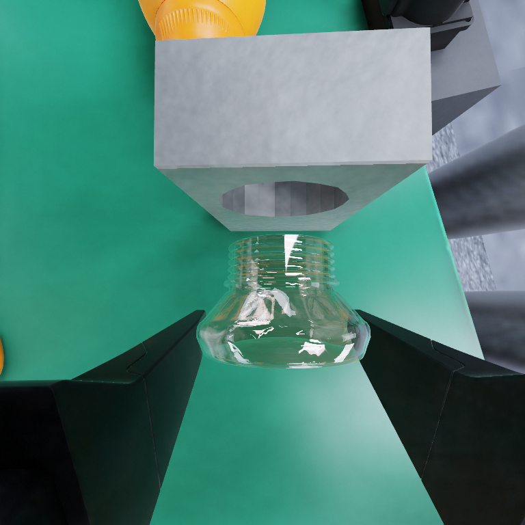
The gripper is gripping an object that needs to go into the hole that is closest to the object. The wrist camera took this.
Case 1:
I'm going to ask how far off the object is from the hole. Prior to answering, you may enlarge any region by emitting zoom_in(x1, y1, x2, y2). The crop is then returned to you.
zoom_in(110, 70, 420, 380)
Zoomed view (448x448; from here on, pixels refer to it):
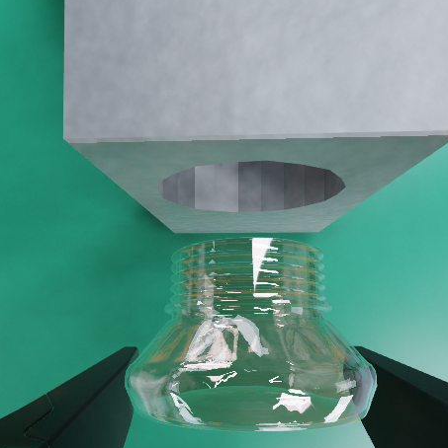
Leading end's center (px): (246, 258)
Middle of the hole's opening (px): (249, 193)
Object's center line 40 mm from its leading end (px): (248, 399)
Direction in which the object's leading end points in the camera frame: [0.00, -0.98, 0.20]
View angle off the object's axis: 76°
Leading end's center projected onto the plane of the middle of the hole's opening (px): (246, 189)
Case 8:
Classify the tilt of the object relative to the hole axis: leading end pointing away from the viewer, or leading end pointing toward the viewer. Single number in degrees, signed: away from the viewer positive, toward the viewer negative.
10
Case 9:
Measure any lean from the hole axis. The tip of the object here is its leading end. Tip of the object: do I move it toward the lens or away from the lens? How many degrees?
Toward the lens, 10°
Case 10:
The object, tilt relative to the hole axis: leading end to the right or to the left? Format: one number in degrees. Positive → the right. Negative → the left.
-1
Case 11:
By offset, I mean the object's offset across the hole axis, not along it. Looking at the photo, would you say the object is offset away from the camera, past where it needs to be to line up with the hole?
No
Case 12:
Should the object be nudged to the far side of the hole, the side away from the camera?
Yes
